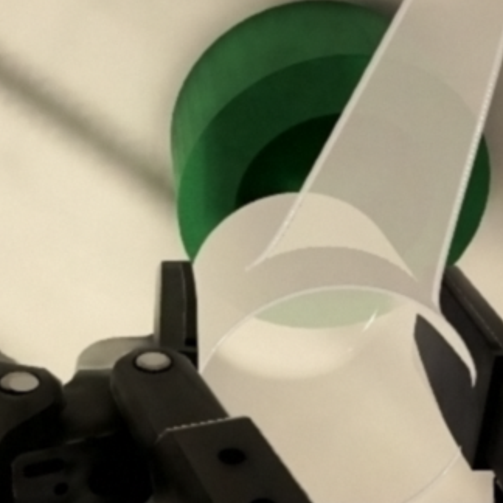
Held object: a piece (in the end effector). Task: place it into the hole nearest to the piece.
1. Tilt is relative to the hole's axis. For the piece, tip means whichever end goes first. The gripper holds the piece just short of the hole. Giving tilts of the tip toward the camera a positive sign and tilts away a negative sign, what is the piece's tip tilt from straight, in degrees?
-9°

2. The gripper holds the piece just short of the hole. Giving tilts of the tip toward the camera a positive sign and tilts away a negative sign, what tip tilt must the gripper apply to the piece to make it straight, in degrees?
+9°

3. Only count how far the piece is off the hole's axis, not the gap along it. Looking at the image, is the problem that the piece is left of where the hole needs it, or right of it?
It's left of it.
